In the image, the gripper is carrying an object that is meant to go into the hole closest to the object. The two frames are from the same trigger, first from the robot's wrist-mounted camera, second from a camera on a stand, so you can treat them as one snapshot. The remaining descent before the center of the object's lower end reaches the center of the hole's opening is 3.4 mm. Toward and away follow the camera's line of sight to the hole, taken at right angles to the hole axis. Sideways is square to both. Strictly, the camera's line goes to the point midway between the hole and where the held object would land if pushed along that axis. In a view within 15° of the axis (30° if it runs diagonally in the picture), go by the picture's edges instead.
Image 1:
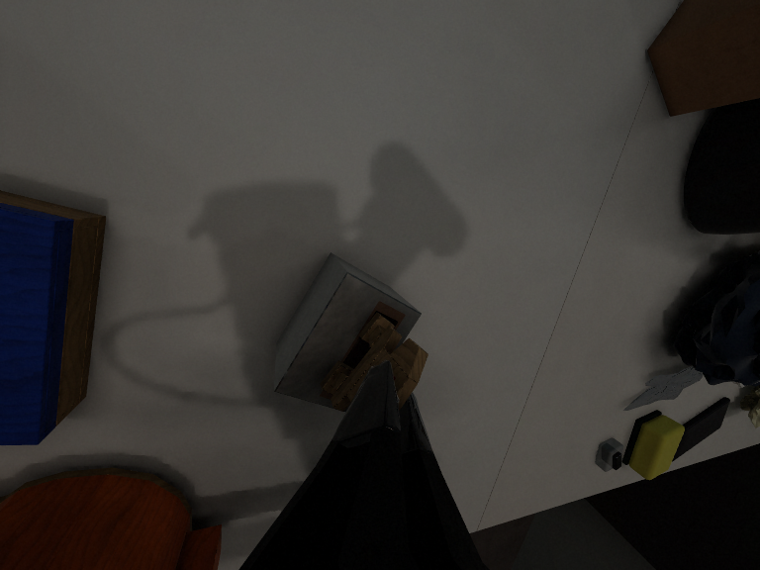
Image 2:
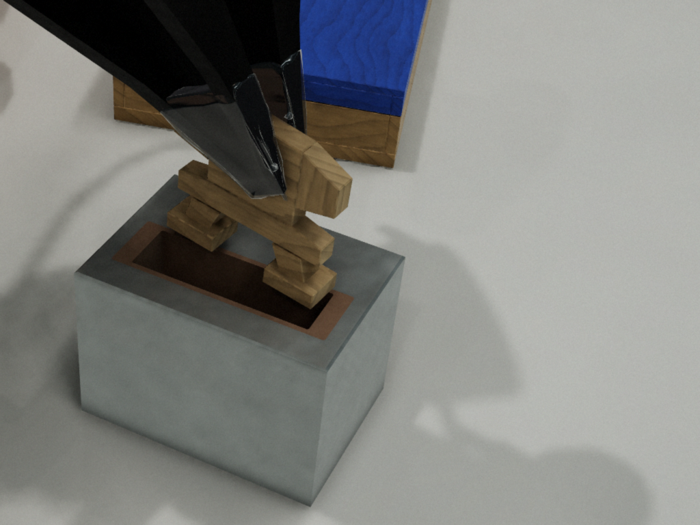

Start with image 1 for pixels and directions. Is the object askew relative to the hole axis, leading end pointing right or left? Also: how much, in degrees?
4.1° left
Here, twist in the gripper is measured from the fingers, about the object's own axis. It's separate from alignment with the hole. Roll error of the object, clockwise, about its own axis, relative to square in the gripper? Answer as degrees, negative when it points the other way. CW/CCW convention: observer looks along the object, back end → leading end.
-0.5
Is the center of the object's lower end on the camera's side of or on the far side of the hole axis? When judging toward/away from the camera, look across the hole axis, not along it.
Camera's side
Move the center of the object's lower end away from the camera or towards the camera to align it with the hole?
Away
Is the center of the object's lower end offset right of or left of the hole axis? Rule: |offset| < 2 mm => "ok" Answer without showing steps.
Left
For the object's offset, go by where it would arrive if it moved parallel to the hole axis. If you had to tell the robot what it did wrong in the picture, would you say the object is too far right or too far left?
I'd say it's too far left.
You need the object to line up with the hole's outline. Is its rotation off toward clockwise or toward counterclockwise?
It's off toward clockwise.
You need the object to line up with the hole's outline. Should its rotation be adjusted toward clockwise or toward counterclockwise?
It should be adjusted toward counterclockwise.
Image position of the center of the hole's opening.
(362, 355)
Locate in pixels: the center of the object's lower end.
(356, 352)
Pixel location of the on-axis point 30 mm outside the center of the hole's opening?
(381, 391)
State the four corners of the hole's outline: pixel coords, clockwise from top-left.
(376, 310), (398, 321), (350, 396), (326, 389)
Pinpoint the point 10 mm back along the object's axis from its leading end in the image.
(362, 362)
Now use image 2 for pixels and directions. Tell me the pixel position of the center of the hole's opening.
(232, 278)
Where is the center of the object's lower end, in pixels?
(249, 256)
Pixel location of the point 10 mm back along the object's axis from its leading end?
(252, 227)
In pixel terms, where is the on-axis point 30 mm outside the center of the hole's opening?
(237, 183)
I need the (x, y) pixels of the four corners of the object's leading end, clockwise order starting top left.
(166, 226), (192, 205), (335, 286), (310, 310)
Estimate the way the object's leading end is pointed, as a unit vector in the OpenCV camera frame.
[-0.13, 0.72, 0.68]
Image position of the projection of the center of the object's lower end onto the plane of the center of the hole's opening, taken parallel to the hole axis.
(248, 266)
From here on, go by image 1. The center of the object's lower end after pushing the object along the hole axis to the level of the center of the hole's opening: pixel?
(354, 348)
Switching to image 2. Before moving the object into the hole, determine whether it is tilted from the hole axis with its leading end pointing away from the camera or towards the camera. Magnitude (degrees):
3.6° away
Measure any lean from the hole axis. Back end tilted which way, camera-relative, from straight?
Toward the camera.
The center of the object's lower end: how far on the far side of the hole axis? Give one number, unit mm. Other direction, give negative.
5.0
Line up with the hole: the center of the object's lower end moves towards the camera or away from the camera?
Towards
